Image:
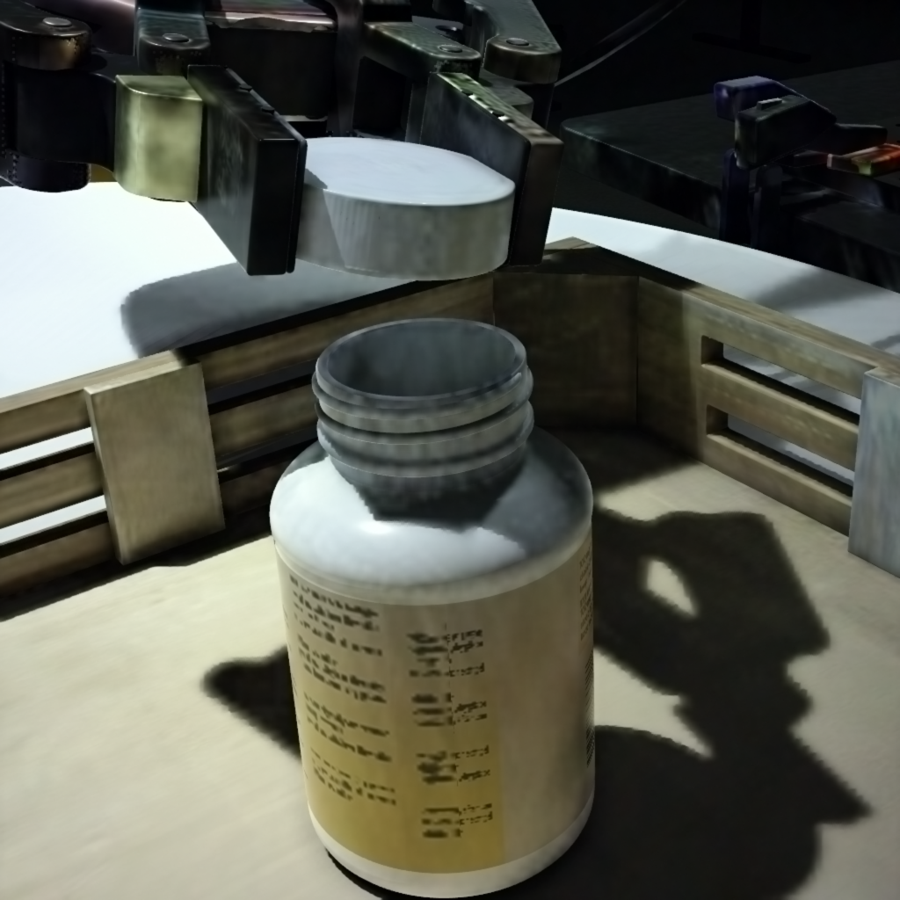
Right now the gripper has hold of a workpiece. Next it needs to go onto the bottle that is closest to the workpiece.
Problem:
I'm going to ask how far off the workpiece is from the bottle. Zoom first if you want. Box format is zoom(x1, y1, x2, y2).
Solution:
zoom(90, 50, 510, 470)
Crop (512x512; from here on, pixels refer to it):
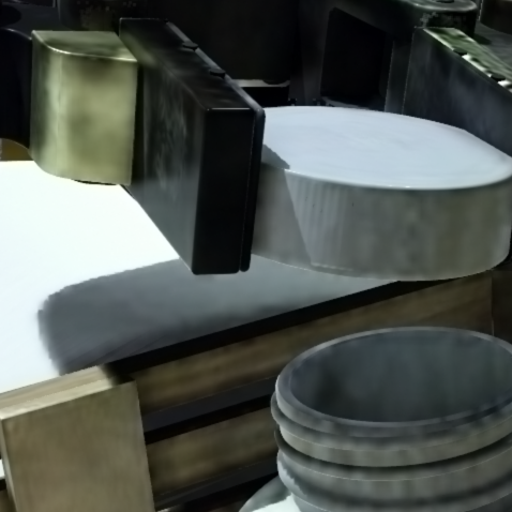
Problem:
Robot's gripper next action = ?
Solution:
Tilt the workpiece's rear end 10° left, pivoting on its lower end. Move the workpiece 5 mm right and 3 mm to the near side. Then slide it straight on.
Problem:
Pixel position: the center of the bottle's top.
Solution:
(405, 374)
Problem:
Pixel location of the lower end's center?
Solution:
(358, 230)
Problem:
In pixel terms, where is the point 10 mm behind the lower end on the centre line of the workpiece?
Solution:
(366, 156)
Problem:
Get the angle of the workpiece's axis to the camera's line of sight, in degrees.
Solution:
73°
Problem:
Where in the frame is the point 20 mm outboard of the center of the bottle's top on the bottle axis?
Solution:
(395, 232)
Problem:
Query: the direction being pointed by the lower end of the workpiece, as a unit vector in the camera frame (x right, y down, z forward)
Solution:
[-0.12, 0.90, 0.42]
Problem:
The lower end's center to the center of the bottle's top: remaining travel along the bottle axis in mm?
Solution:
20 mm
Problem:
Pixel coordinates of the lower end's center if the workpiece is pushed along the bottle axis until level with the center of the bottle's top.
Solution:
(369, 369)
